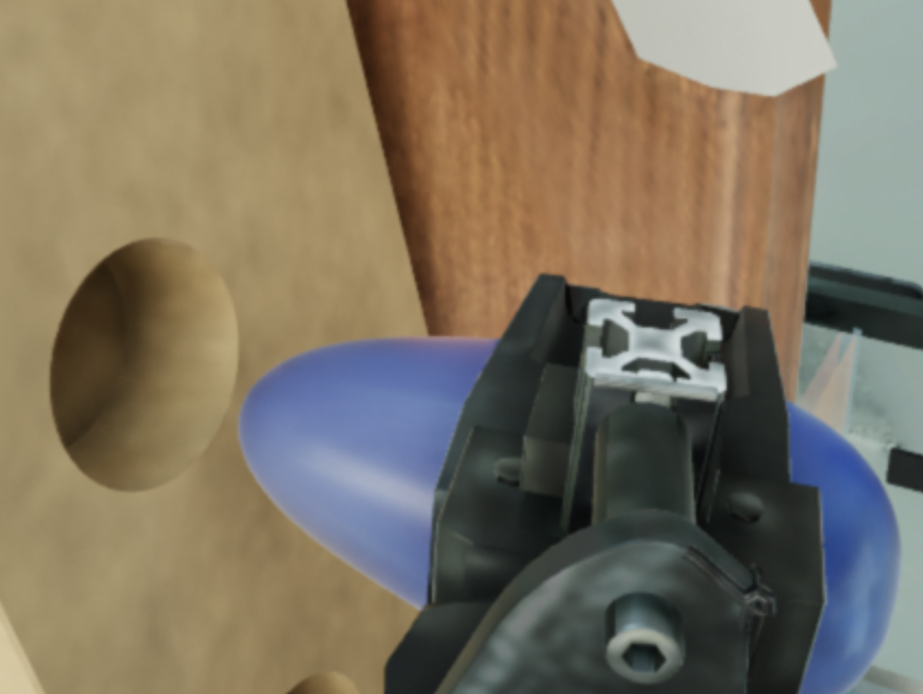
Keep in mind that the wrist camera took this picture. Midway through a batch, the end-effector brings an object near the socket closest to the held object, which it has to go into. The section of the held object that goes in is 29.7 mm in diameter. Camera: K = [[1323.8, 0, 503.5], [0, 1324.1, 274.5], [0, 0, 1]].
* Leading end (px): (247, 407)
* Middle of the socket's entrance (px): (152, 365)
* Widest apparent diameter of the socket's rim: 257 px
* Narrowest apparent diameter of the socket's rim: 184 px
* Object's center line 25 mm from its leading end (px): (426, 462)
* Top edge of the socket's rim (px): (178, 238)
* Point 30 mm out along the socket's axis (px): (337, 396)
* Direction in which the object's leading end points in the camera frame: [-0.92, -0.23, 0.31]
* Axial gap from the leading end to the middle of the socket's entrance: 14.9 mm
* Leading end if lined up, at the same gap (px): (239, 379)
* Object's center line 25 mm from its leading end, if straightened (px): (412, 437)
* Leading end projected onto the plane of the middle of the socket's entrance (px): (160, 391)
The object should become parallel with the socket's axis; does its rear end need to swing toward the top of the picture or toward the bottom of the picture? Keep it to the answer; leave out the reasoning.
Up
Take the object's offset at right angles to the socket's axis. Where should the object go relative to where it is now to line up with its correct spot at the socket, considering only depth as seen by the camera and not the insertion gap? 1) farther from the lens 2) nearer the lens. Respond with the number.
2
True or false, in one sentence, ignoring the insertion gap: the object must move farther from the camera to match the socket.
False, it must not move farther from the camera.
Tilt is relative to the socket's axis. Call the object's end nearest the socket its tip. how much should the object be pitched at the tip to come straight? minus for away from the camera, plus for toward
-12.1°
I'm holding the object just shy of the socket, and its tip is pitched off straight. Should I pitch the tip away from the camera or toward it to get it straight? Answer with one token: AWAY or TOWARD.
AWAY
